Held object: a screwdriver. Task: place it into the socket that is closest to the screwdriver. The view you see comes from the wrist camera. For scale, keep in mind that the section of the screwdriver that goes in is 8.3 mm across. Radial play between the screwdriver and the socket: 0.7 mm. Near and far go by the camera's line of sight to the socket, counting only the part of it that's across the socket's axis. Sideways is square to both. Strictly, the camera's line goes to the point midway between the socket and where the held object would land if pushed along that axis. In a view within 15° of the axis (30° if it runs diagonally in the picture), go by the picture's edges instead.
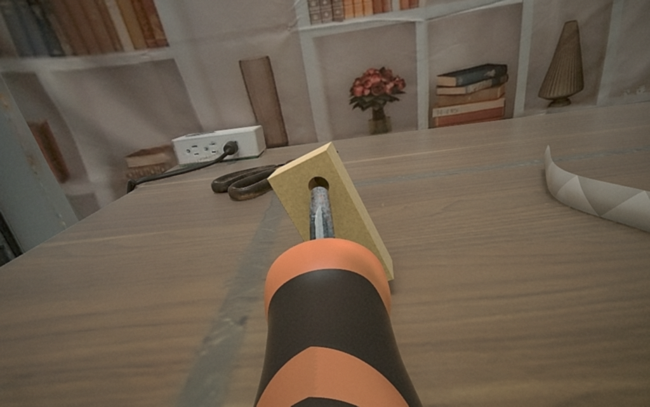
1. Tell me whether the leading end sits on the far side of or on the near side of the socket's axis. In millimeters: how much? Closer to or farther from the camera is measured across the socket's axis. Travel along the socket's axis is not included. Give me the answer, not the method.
3 mm to the near side

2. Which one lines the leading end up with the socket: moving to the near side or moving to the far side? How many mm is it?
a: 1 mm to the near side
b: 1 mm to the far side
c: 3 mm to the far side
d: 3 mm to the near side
c

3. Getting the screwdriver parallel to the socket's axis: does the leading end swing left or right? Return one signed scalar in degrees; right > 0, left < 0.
+14

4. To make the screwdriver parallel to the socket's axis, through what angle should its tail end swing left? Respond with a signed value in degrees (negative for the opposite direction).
+14

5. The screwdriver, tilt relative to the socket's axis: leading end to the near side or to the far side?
near side

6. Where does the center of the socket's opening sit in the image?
[318, 186]

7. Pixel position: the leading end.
[319, 195]

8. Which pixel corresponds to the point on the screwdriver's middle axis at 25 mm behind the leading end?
[322, 231]

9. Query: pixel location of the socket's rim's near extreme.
[322, 177]

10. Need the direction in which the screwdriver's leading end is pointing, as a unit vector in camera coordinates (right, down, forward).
[-0.05, -0.51, 0.86]

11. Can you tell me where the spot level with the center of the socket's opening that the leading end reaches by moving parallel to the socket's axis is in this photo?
[325, 182]
